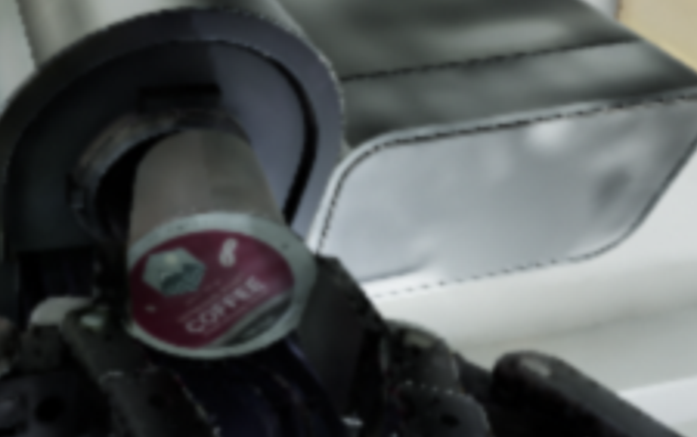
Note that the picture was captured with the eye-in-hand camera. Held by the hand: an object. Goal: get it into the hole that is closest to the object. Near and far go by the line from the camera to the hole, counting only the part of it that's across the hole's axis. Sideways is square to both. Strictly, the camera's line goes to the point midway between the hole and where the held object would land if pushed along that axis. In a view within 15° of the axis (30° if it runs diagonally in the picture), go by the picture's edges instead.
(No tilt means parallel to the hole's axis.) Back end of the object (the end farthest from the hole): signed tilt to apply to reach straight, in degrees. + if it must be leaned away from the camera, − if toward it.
10°

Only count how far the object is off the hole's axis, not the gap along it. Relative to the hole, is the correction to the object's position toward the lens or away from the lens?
Away from the lens

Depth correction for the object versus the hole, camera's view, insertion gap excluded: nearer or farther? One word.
farther

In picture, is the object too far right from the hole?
Yes

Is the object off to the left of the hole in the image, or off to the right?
It's off to the right.

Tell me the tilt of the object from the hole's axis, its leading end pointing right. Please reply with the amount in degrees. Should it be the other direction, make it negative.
11

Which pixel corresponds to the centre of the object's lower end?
(198, 181)

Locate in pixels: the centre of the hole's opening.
(168, 191)

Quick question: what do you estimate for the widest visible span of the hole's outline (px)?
152

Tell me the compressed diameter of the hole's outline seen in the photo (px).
105

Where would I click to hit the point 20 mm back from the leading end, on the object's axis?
(204, 225)

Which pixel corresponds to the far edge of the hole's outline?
(190, 236)

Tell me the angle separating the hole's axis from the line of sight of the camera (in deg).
46

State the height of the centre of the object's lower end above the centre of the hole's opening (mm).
5.7

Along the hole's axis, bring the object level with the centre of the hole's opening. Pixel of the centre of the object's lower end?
(192, 169)
